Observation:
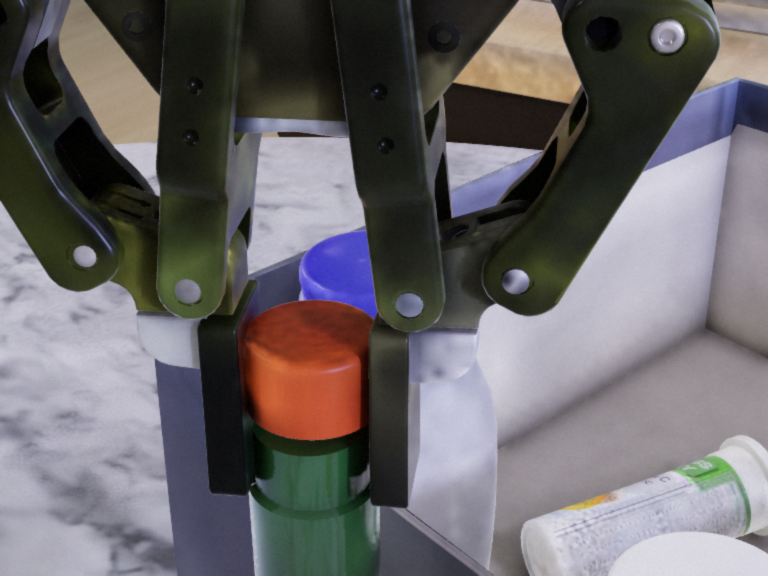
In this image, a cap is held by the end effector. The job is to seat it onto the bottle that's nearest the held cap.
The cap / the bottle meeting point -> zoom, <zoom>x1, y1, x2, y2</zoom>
<zoom>200, 290, 430, 520</zoom>
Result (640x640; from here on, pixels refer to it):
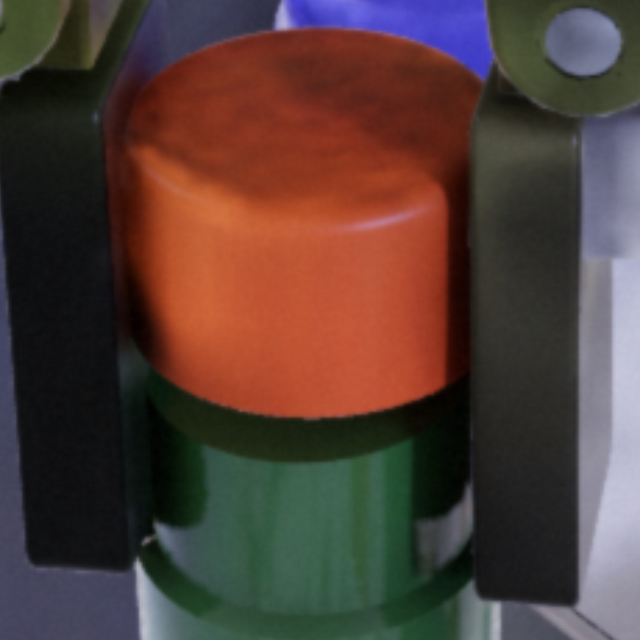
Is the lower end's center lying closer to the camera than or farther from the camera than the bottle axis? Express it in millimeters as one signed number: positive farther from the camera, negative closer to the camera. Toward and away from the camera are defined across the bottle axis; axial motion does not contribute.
-1.5
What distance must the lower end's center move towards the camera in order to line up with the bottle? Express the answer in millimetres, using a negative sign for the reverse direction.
-1.5
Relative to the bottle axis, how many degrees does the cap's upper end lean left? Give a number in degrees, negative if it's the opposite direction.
0
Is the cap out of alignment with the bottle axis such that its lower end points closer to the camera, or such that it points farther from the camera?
Closer
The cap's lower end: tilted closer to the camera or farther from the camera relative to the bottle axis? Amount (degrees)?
Closer, 2°
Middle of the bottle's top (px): [308, 361]
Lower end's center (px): [319, 310]
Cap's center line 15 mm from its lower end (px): [312, 119]
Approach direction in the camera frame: [0.01, 0.86, 0.52]
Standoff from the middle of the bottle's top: 5.2 mm
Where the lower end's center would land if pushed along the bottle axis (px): [321, 373]
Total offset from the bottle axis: 1.7 mm
